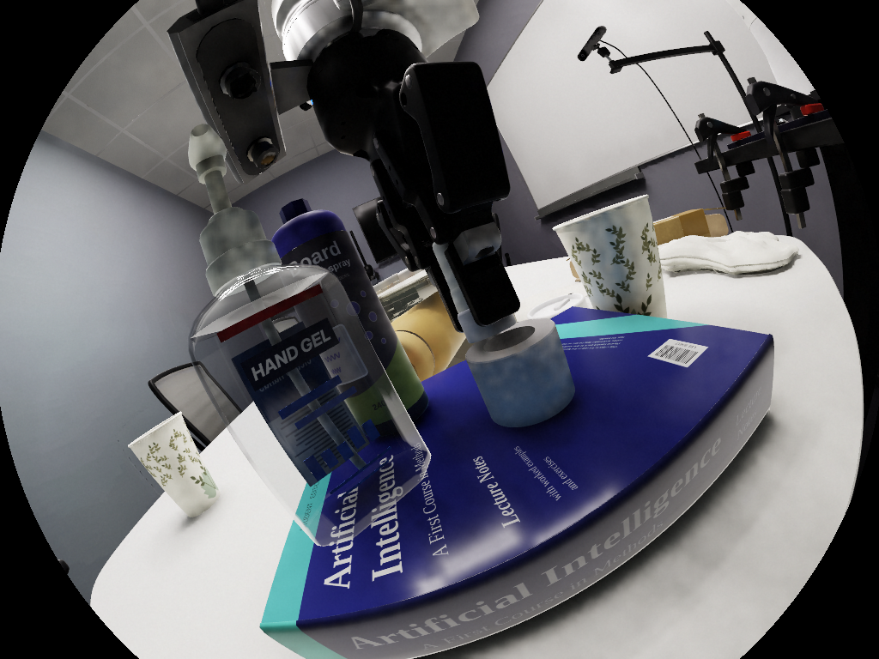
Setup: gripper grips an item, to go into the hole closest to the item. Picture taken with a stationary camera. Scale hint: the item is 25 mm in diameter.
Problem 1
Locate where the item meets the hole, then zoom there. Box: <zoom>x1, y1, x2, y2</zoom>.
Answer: <zoom>460, 260, 600, 400</zoom>
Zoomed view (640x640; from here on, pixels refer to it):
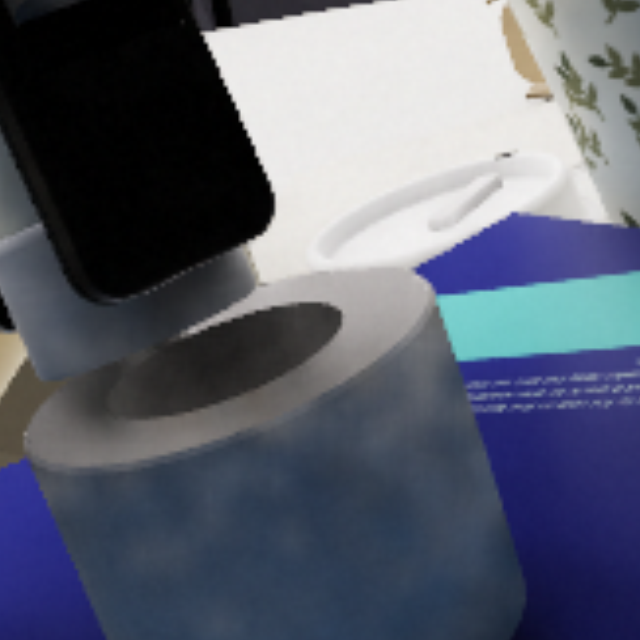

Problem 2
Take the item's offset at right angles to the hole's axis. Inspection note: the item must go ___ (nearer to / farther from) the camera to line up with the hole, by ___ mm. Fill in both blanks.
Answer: Nearer to, 3.6 mm

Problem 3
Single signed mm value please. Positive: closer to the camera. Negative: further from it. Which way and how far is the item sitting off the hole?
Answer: -3.6

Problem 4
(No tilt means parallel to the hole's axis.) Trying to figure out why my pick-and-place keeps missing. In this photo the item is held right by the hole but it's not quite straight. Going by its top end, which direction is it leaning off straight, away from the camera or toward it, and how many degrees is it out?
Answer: Away from the camera, 10°
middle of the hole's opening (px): (224, 357)
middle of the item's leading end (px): (149, 334)
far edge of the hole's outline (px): (209, 326)
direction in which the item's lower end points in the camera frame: [0.41, 0.91, 0.01]
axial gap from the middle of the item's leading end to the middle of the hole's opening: 4.4 mm
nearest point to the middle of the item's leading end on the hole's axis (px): (209, 319)
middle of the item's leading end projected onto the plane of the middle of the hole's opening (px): (164, 371)
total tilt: 10 degrees
